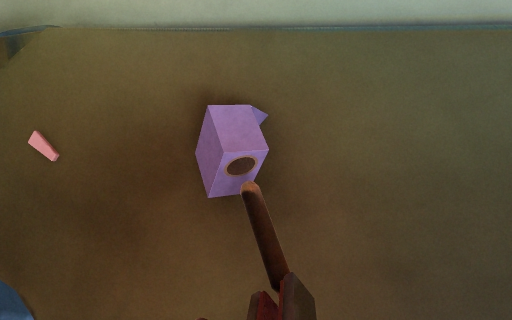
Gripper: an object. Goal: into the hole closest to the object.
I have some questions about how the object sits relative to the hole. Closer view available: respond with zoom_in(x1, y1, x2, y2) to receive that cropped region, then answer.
zoom_in(170, 140, 280, 250)
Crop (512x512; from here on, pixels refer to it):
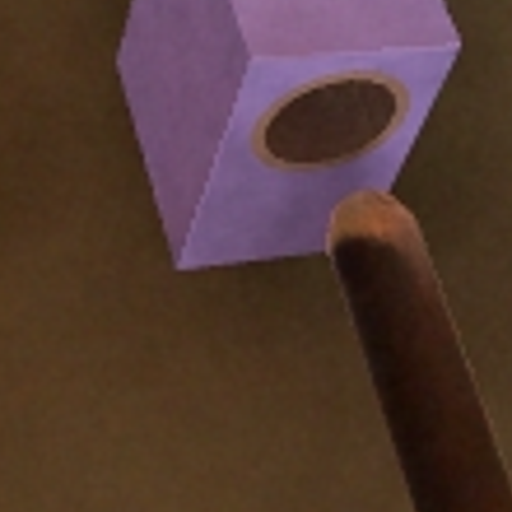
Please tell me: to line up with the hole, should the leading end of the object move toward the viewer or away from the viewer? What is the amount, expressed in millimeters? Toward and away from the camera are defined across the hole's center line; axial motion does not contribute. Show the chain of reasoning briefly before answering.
Leading end at (361, 206), hole at (331, 122)
Gap along the axis ≈ 9.7 mm
Pushed straight in, it lands at (338, 144)
Its miss has a component of 22.9 px away from the viewer
Scale that way ≈ 4.14 px/mm
Offset = 22.9 / 4.14 = 5.5 mm
So: 5.5 mm toward
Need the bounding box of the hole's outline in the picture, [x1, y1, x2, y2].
[264, 79, 396, 163]
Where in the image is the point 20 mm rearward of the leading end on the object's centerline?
(409, 344)
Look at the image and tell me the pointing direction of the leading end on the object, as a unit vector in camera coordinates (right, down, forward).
[-0.30, -0.79, 0.54]
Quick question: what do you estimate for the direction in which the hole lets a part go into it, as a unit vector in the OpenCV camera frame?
[-0.31, -0.78, 0.53]
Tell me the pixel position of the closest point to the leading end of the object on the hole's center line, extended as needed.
(354, 185)
